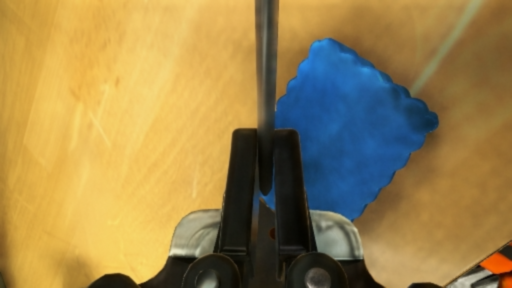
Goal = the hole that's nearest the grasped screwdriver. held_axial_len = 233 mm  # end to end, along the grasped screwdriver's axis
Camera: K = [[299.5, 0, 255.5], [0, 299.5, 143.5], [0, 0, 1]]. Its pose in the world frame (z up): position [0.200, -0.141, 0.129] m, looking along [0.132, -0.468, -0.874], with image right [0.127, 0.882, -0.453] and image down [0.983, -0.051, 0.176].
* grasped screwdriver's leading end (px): [265, 194]
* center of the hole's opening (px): [277, 233]
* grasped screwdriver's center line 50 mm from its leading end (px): [262, 60]
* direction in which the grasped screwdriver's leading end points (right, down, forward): [0.04, 0.69, 0.72]
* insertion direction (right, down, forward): [0.01, 0.79, 0.62]
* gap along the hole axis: 27.4 mm
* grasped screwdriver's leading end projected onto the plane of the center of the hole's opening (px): [264, 242]

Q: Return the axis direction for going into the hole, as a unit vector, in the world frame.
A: [0.86, -0.32, -0.41]

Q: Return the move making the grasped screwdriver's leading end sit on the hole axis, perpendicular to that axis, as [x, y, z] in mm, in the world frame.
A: [-1.4, 3.1, -5.5]

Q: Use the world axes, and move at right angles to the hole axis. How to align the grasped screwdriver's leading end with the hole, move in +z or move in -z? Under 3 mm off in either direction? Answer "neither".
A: -z

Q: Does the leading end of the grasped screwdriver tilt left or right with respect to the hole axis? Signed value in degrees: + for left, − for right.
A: -1

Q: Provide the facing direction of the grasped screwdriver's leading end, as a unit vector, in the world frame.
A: [0.78, -0.34, -0.53]

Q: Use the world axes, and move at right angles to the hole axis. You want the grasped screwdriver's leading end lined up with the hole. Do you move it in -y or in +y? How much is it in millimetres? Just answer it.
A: +y, 3.1 mm

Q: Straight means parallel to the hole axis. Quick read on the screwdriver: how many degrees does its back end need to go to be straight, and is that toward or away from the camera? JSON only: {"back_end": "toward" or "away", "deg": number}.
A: {"back_end": "away", "deg": 8}

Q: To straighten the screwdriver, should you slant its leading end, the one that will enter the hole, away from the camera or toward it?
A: toward

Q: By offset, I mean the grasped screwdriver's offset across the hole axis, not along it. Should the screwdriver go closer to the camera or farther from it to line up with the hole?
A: Farther

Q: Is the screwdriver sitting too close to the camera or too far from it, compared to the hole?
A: Too close
